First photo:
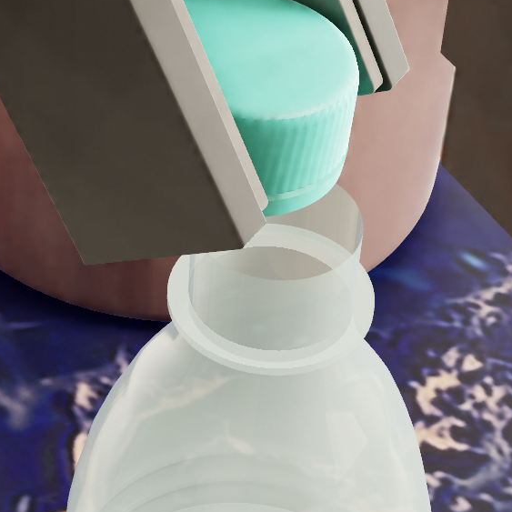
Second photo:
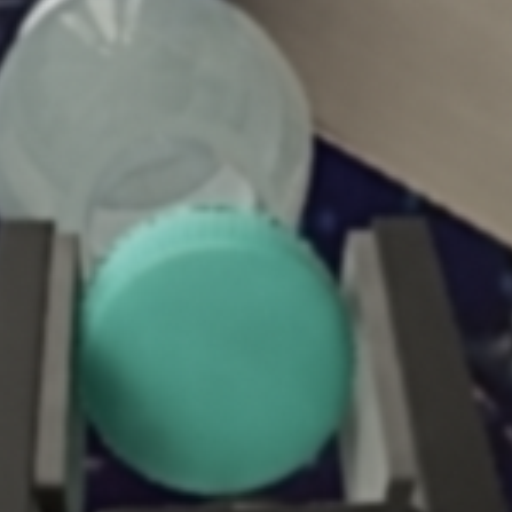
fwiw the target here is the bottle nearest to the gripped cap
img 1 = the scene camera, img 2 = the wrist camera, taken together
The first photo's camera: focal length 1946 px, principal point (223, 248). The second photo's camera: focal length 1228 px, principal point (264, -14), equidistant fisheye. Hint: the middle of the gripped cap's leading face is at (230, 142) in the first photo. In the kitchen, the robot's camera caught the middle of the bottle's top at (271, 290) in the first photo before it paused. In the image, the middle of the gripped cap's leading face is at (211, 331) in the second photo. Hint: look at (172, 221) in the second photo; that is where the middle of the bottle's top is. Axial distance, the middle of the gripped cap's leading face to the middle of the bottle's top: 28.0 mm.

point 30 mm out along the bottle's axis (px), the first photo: (284, 140)
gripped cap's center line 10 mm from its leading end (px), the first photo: (239, 87)
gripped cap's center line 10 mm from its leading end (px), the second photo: (215, 353)
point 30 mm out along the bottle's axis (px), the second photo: (193, 280)
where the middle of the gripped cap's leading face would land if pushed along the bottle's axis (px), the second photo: (189, 269)
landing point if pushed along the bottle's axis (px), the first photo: (220, 282)
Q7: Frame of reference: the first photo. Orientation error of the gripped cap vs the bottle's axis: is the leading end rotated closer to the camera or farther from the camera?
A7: closer
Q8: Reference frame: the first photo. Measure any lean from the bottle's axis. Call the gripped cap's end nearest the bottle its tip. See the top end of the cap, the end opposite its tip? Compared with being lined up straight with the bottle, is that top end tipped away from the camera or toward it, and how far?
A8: Away from the camera, 2 degrees.
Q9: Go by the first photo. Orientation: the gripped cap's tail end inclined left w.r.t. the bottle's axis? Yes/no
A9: no
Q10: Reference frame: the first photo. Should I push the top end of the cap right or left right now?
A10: Left
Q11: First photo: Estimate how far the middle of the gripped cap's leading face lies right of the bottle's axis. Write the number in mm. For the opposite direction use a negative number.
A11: -7.9
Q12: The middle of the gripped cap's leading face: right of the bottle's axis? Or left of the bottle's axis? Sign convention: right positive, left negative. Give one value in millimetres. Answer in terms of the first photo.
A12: -7.9
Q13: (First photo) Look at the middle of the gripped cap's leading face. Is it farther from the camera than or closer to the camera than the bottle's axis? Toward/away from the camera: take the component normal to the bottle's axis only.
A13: farther
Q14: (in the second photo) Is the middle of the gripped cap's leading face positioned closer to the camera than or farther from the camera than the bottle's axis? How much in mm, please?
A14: 7.9 mm farther
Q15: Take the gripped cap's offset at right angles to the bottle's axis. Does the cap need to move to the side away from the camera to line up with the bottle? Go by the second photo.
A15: No
